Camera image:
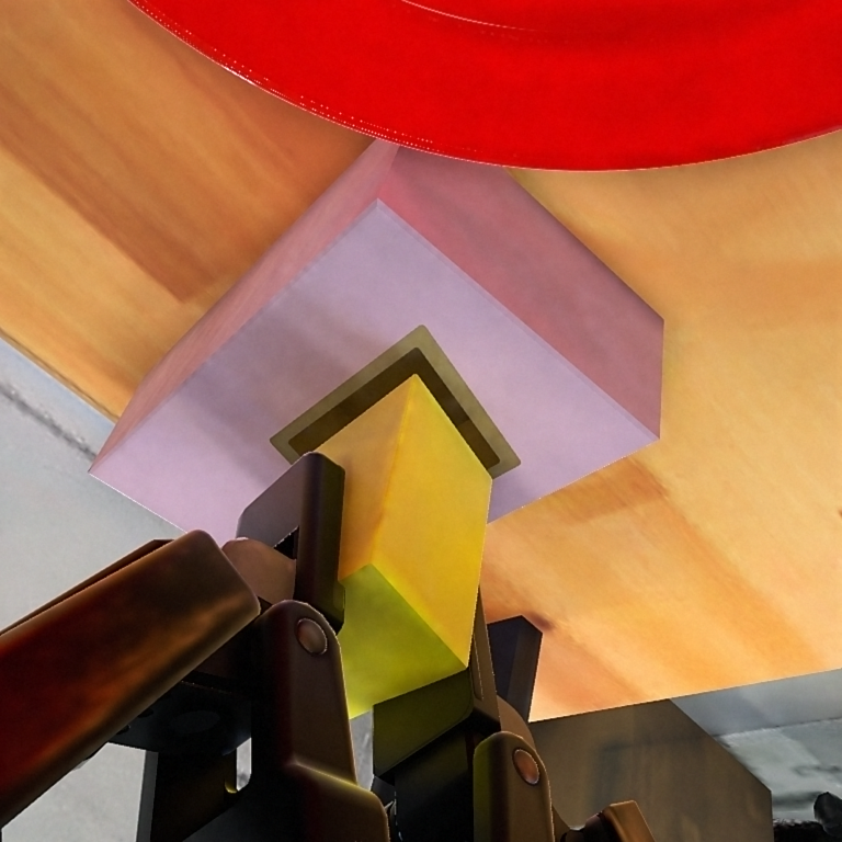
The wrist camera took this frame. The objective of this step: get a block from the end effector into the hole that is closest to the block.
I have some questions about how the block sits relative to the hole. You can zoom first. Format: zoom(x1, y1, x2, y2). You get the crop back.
zoom(170, 310, 680, 820)
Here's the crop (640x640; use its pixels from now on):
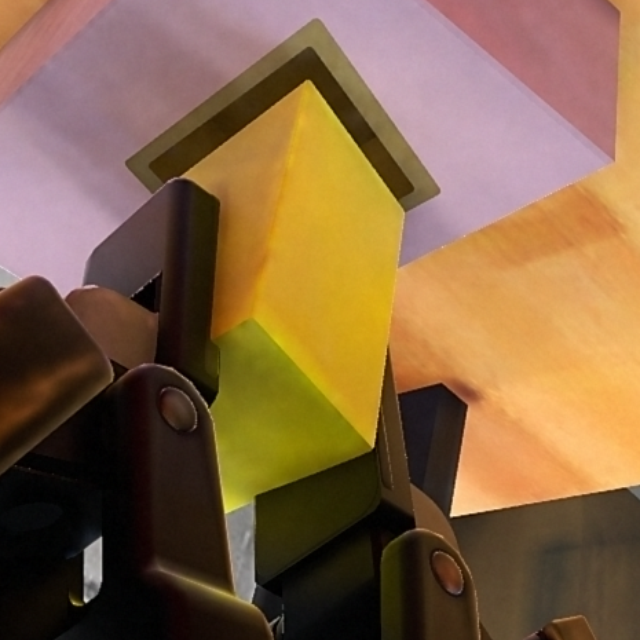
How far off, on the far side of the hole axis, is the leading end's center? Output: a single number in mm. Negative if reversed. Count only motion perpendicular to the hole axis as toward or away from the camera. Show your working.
Leading end at x=273, y=205, hole at x=277, y=177
Gap along the axis ≈ 5.0 mm
Pushed straight in, it lands at x=281, y=180
Its miss has a component of 2.3 px away from the camera
Scale that way ≈ 4.11 px/mm
Offset = 2.3 / 4.11 = 0.6 mm
So: 0.6
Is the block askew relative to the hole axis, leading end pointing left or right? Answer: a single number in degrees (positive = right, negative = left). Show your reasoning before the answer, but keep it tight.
Leading end at x=273, y=205
30 mm back along its center line: x=232, y=374
If it were straight, that would be at x=222, y=378
The difference has a component of 8.9 px right
At about 7.57 px/mm, that's 8.9 / 7.57 = 1.2 mm
Its rear end leans asin(1.2 / 30) = 2° that way, so its leading end points left
So: -2
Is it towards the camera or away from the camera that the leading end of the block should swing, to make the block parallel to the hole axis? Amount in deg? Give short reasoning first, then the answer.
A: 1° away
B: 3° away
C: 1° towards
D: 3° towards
If it were straight, the block would be seen about 52° from end-on
It's seen about 49° from end-on
Its rear end leans 52 - 49 = 3° towards the camera, so its leading end points away from the camera
So: D
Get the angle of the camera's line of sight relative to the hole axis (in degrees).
51°
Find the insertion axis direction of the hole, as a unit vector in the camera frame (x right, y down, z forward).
[0.20, -0.72, 0.66]
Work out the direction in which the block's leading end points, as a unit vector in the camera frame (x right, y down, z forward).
[0.15, -0.70, 0.70]
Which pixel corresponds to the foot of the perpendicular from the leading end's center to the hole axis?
x=270, y=202
